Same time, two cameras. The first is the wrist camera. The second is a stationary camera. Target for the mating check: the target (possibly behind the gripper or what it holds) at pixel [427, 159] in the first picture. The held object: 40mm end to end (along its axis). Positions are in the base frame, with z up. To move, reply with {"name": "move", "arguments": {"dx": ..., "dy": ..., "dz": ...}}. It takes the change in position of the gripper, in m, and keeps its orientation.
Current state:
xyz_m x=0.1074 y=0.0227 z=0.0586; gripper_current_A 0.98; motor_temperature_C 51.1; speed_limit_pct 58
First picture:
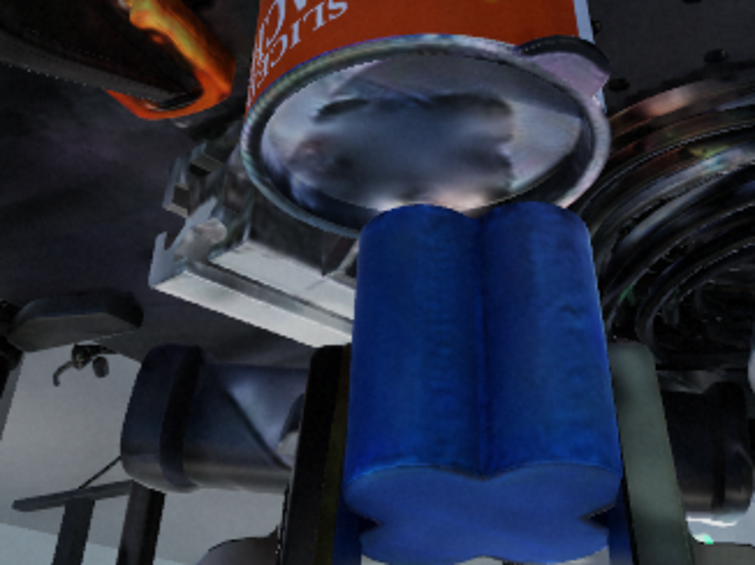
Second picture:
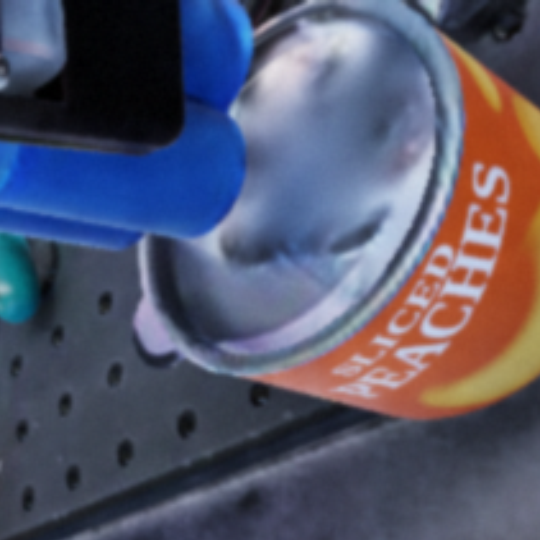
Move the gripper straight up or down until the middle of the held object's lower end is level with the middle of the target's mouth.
{"name": "move", "arguments": {"dx": 0.0000, "dy": 0.0000, "dz": -0.0191}}

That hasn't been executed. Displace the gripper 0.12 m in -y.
{"name": "move", "arguments": {"dx": 0.0000, "dy": -0.1200, "dz": 0.0000}}
